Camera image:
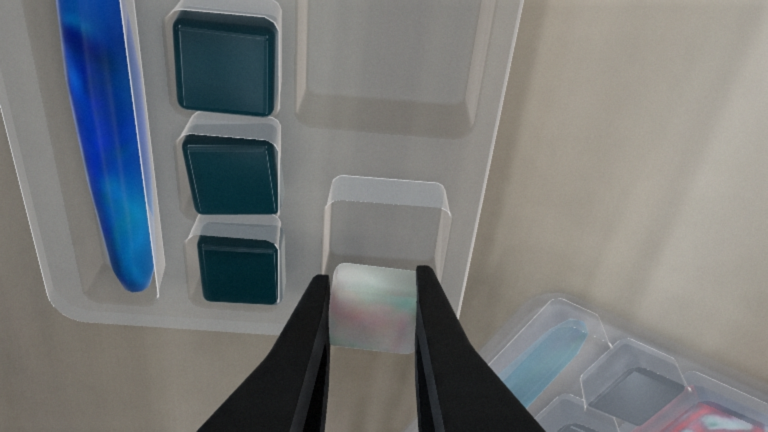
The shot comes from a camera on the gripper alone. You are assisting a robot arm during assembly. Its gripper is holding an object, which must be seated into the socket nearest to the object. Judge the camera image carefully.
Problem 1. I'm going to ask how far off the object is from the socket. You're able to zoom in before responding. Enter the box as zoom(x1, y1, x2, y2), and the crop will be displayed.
zoom(160, 70, 450, 360)
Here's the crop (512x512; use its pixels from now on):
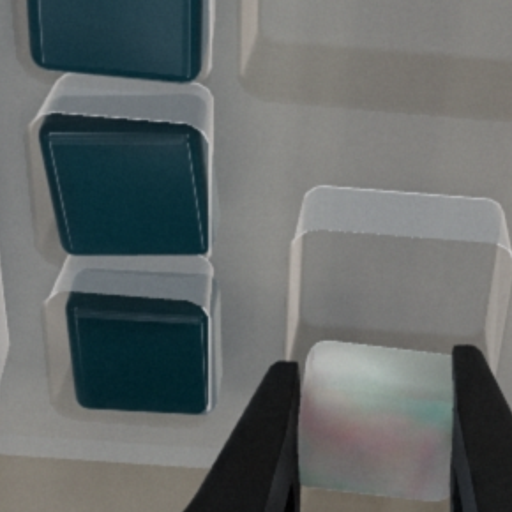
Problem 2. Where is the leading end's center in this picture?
(382, 394)
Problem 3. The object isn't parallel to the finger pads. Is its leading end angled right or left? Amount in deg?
0°
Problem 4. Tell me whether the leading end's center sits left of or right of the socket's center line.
left
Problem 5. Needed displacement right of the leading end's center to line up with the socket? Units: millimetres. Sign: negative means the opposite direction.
2
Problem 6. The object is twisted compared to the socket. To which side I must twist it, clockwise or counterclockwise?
Counterclockwise
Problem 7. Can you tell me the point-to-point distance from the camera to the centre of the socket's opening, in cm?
18.0 cm
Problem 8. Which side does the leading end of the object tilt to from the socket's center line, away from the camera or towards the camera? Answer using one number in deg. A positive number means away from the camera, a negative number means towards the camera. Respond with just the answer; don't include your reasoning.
0
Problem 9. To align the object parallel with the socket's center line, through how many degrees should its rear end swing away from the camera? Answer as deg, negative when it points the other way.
0
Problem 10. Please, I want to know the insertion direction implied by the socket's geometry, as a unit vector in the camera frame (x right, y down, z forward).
[0.01, -0.61, 0.79]
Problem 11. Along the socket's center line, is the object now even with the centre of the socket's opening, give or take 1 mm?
no
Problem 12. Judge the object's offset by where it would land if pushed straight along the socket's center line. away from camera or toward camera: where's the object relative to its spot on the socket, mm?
away from camera, 4 mm
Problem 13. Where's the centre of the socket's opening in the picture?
(396, 319)
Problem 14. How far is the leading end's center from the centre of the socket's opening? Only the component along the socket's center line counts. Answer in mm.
11 mm
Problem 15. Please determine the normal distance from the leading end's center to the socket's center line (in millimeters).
4
